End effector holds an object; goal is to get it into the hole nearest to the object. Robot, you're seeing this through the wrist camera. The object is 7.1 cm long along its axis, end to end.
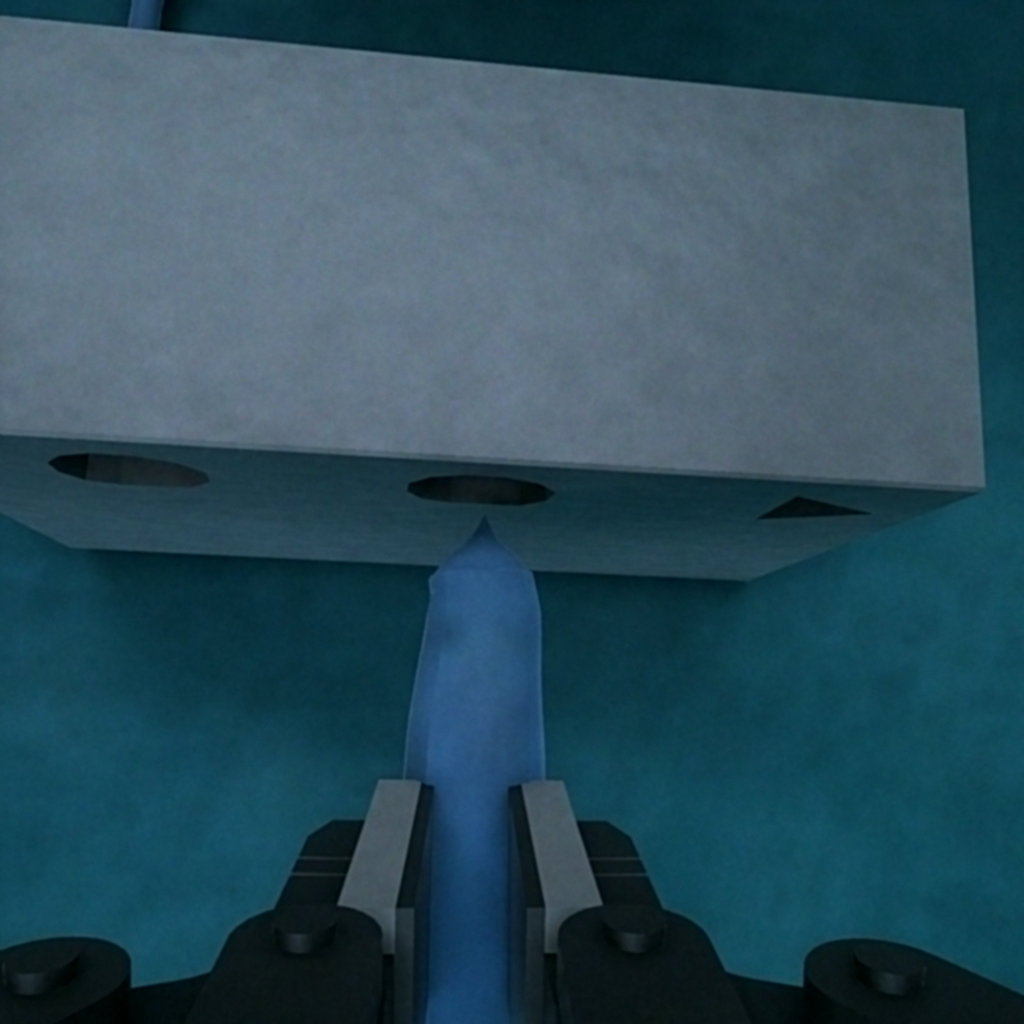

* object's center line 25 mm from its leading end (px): (476, 707)
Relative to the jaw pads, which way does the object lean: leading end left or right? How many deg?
2 deg right
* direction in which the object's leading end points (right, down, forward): [0.04, -0.97, 0.25]
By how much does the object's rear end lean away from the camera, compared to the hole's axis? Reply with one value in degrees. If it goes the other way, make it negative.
-3
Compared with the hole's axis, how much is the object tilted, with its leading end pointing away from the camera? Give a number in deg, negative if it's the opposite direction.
3
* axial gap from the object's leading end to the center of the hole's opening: 2.2 mm
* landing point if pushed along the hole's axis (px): (485, 496)
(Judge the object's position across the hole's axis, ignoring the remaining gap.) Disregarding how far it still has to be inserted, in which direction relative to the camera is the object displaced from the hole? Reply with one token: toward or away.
away
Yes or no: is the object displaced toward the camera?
No
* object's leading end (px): (484, 513)
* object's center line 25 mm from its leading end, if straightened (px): (477, 708)
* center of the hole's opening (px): (480, 492)
